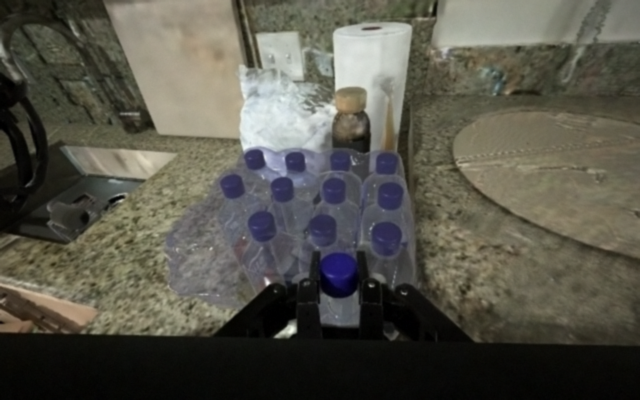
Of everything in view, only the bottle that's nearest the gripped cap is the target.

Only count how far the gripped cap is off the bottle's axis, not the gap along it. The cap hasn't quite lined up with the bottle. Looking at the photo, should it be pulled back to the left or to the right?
It should be pulled back to the right.
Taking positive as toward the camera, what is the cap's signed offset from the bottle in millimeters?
-1.8 mm
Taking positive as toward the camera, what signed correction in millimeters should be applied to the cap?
+1.8 mm
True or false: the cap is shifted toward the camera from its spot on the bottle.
False
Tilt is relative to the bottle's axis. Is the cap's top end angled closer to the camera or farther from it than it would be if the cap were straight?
It's angled farther from the camera.
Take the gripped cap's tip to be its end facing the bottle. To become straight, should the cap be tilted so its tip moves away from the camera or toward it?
It should be tilted so its tip moves away from the camera.
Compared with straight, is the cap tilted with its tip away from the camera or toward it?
It's tilted with its tip toward the camera.
